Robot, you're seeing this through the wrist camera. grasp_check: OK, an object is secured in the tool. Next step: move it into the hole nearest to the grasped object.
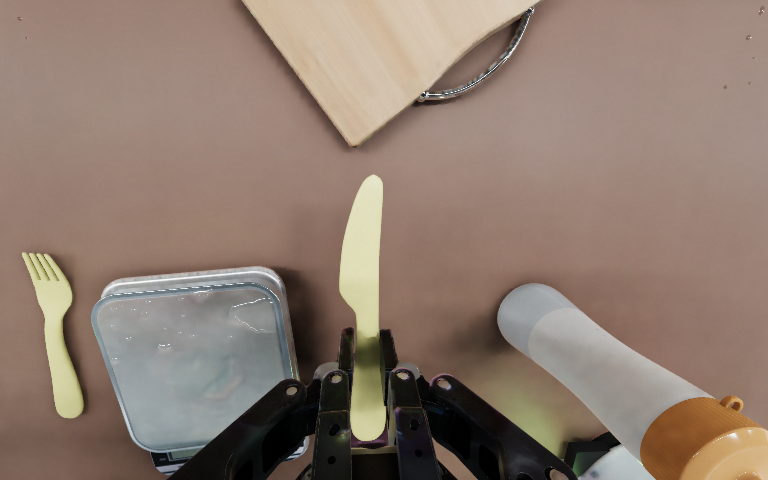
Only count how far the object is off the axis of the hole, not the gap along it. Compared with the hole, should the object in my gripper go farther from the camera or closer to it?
It should go closer to the camera.
